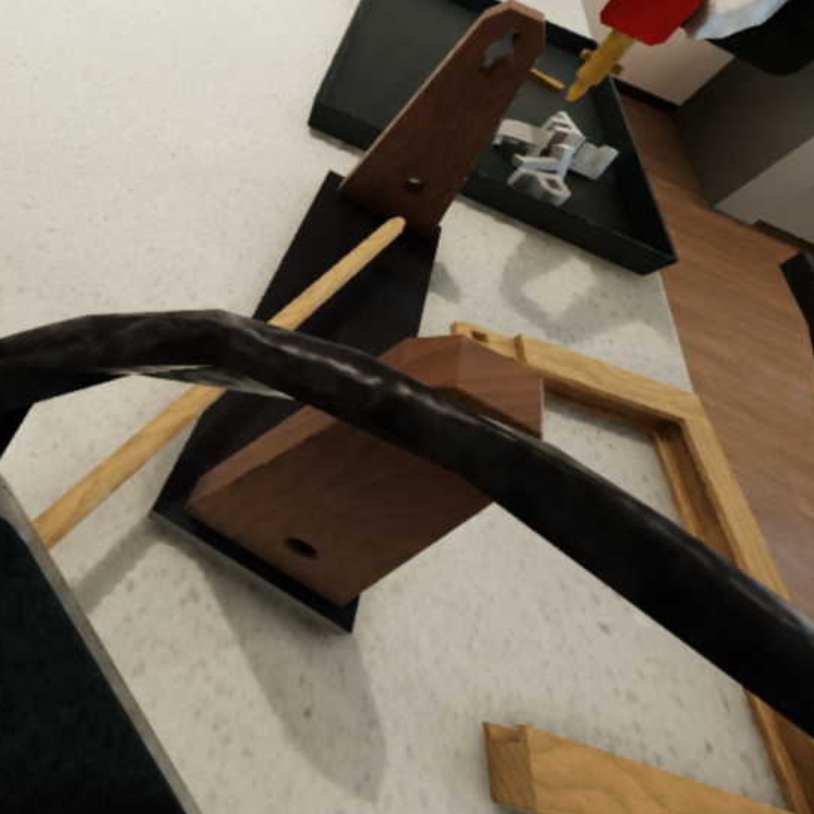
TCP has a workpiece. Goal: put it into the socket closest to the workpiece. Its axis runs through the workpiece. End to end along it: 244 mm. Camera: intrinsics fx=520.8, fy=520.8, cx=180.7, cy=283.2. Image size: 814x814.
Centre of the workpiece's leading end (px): (399, 222)
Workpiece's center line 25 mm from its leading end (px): (375, 243)
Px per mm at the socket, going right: 2.1
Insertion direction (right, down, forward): [0.44, -0.64, 0.63]
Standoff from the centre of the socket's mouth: 0.0325 m
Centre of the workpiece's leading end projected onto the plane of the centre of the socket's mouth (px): (411, 186)
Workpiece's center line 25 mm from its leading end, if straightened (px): (389, 253)
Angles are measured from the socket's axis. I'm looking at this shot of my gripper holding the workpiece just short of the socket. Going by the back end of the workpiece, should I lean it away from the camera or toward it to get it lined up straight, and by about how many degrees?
Away from the camera, 7.0°
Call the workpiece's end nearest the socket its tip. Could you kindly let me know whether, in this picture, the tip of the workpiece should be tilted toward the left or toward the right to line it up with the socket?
The tip should be tilted toward the left.
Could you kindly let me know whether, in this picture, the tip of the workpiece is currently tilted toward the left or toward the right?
The tip is tilted toward the right.
